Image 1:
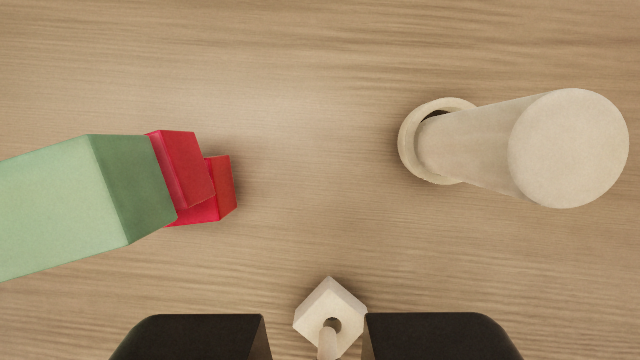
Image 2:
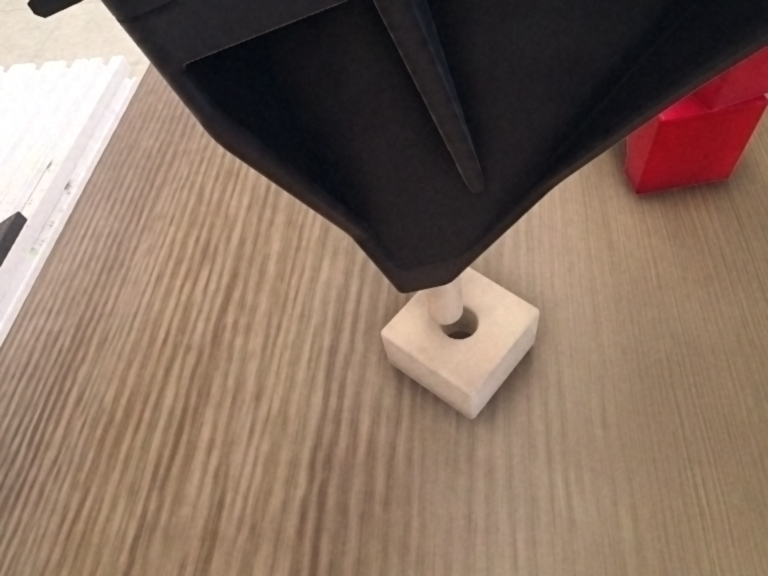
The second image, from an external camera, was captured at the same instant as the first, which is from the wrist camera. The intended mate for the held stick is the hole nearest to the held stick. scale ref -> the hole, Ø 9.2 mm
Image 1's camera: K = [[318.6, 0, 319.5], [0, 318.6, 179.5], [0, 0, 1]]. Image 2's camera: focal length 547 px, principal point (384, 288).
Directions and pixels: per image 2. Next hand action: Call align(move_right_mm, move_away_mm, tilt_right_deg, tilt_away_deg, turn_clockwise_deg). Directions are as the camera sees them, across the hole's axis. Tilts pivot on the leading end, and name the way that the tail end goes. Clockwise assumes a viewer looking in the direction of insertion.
align(3.3, -2.6, 0, -1, 0)

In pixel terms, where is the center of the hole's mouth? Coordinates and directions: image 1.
(332, 326)

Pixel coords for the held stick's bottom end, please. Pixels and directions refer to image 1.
(327, 334)

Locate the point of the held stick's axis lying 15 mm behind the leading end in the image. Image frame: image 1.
(327, 353)

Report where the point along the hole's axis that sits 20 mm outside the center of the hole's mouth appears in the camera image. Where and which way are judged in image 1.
(333, 351)

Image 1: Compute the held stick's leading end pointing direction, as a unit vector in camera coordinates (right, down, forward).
[0.03, -0.12, 0.99]

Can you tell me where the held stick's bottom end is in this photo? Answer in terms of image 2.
(444, 310)

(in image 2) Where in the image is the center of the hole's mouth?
(459, 321)

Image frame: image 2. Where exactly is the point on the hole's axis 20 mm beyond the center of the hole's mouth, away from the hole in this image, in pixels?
(456, 276)

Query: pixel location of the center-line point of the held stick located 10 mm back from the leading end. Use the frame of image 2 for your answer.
(443, 287)

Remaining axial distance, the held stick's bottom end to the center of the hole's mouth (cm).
0.17 cm

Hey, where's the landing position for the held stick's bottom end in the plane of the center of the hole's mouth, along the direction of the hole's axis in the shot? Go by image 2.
(445, 313)

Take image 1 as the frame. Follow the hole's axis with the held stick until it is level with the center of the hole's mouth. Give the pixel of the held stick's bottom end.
(327, 332)

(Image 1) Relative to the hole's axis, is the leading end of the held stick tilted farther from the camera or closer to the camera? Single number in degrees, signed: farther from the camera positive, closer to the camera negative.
0

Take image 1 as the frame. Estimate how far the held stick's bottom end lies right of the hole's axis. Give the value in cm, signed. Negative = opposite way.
-0.27

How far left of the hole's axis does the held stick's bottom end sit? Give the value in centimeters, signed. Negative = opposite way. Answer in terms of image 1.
0.27
